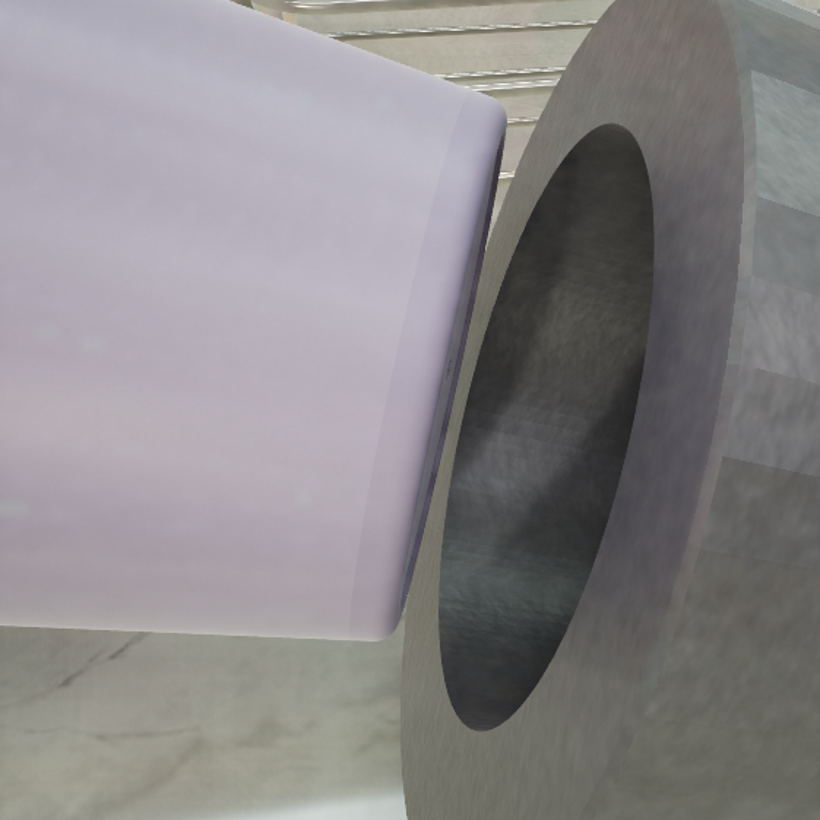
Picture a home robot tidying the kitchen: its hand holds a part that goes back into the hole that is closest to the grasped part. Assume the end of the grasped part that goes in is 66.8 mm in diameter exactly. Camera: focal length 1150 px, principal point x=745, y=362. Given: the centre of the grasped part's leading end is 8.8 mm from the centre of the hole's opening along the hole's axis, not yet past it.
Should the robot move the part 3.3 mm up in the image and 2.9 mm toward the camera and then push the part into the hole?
No. That move goes the wrong way. Swing the part's rear end 12.6 deg toward the camera, pivoting on its leading end. Move the part 3.3 mm down in the image and 2.9 mm toward the camera. Then push it straight in.
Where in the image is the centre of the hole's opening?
x=528, y=416
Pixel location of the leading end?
x=454, y=369
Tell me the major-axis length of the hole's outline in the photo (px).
622 px
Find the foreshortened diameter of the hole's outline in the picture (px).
166 px
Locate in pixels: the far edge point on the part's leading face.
x=460, y=372
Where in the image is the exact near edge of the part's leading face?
x=445, y=365
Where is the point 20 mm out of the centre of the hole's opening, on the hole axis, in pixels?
x=348, y=377
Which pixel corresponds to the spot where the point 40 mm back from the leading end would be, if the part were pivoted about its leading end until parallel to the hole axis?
x=54, y=278
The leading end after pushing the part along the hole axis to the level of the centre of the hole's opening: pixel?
x=528, y=386
